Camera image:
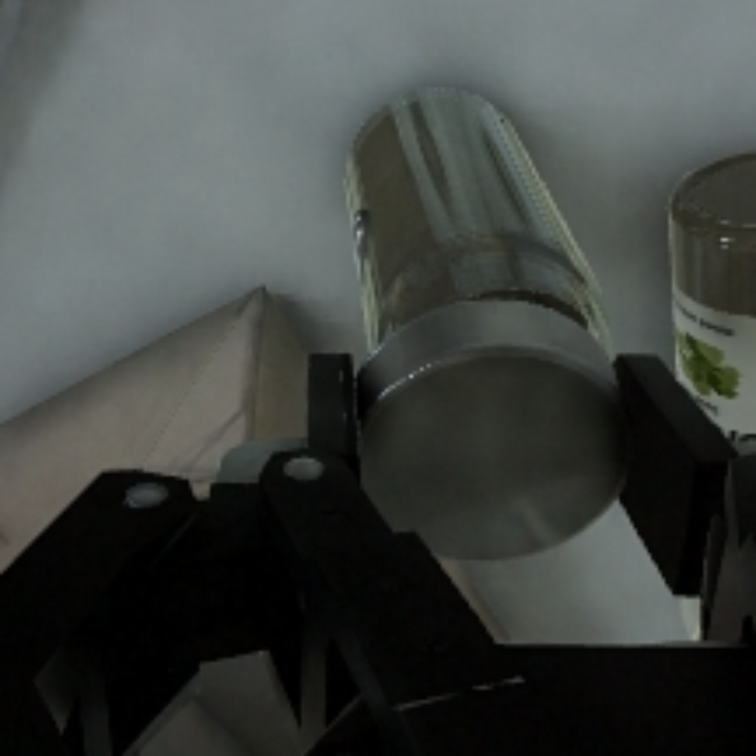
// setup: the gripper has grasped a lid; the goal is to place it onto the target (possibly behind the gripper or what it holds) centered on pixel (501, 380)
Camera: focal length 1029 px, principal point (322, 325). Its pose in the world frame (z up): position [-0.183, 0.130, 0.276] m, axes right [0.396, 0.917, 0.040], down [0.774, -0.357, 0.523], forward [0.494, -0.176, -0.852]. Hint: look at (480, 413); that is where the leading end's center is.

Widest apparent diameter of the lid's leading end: 274 px
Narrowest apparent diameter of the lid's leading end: 212 px
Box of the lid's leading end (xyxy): [345, 297, 617, 512]
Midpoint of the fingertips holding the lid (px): (477, 404)
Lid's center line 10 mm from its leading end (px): (490, 452)
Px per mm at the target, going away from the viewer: 4.8
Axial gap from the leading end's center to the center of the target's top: 7.2 mm
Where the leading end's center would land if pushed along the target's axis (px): (473, 387)

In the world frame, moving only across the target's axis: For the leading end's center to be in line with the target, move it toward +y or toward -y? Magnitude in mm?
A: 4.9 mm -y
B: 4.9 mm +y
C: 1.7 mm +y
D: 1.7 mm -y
B

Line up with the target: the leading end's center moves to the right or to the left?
Right

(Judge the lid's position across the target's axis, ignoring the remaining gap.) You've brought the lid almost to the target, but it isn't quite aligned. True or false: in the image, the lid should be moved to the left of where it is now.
False

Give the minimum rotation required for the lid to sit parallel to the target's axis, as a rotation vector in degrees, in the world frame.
[-2, -1, 0]

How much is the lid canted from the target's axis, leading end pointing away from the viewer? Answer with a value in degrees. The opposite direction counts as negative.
-1

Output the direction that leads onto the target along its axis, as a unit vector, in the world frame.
[0.00, 0.00, -1.00]
